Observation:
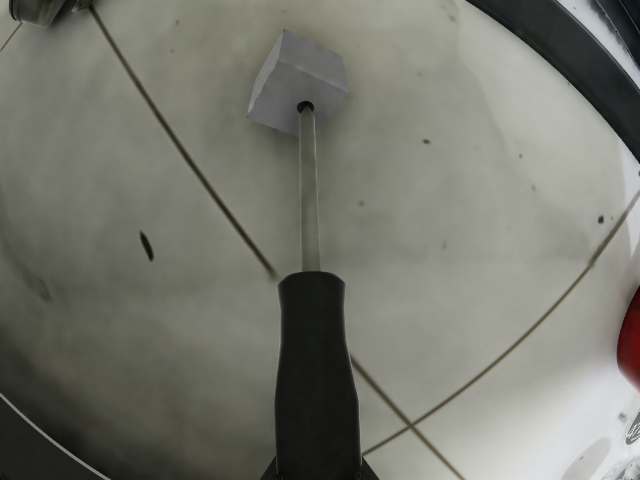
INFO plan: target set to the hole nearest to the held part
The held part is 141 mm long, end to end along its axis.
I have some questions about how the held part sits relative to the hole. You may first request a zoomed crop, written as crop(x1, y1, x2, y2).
crop(250, 60, 370, 180)
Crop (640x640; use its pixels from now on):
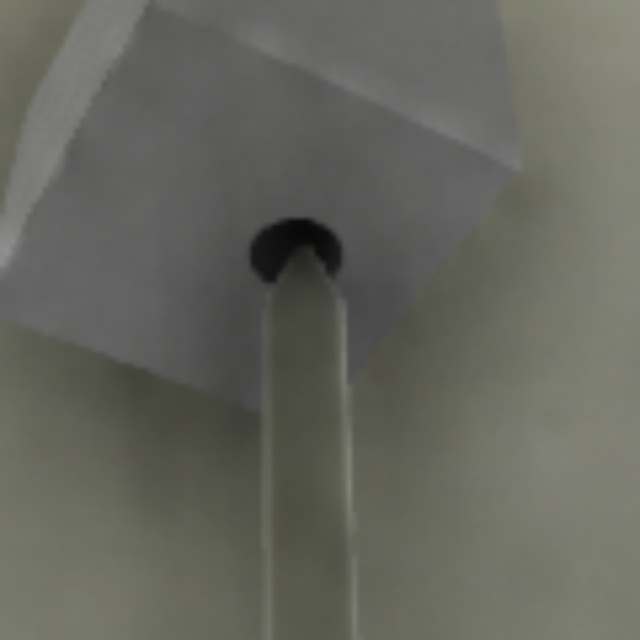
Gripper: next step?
Swing the held part's tail end 4° nearer to the camera, pivoting on its leading end. Shift the held part 1.9 mm further from the camera. Then slide it straight in.
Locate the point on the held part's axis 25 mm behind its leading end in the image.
(309, 543)
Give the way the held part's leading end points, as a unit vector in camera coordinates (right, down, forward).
[-0.04, -0.91, 0.41]
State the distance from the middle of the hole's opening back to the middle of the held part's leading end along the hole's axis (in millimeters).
1.8 mm
